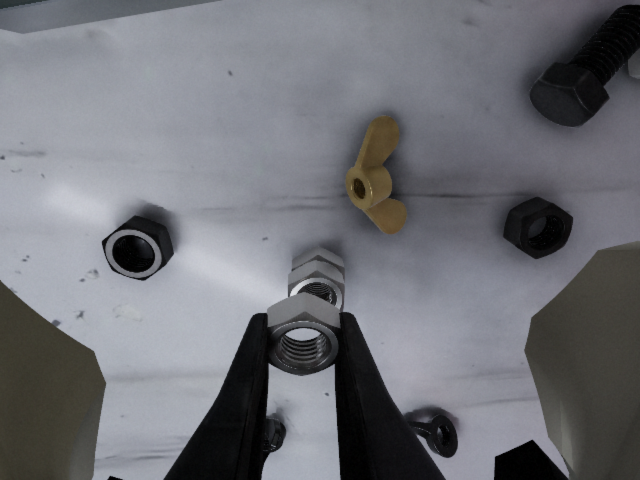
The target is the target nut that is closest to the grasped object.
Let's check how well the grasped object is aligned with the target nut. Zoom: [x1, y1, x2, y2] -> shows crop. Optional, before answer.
[200, 210, 410, 420]
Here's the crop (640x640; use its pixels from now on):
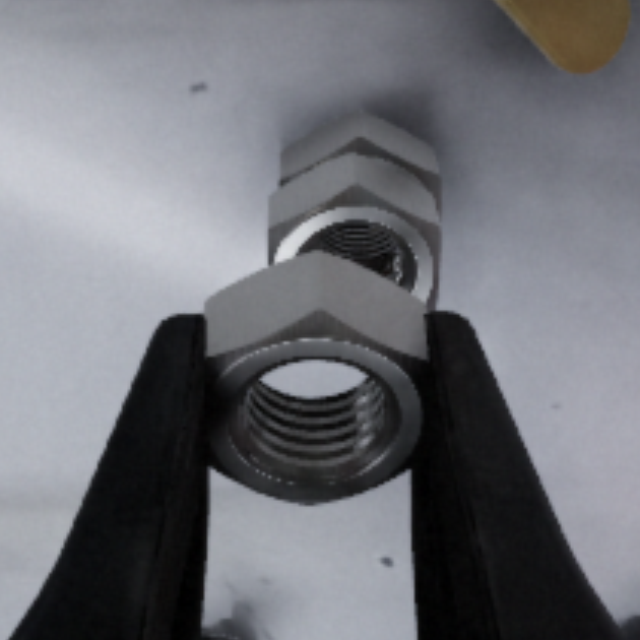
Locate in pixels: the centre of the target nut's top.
(353, 275)
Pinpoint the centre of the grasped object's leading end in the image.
(313, 341)
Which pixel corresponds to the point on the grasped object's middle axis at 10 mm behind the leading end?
(314, 408)
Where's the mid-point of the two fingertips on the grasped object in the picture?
(313, 360)
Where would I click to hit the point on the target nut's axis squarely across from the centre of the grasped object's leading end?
(364, 402)
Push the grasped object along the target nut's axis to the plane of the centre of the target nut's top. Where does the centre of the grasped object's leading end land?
(310, 222)
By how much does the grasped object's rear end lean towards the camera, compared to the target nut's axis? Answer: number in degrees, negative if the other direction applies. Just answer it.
-5.6
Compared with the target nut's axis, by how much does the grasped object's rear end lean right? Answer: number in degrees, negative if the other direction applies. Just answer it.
-0.7
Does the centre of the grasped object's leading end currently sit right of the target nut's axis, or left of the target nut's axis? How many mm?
left, 5.3 mm
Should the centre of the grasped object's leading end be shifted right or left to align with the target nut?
right
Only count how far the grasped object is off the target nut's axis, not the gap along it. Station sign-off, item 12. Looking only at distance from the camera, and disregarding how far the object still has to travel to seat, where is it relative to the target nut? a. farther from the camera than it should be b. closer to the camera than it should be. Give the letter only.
b
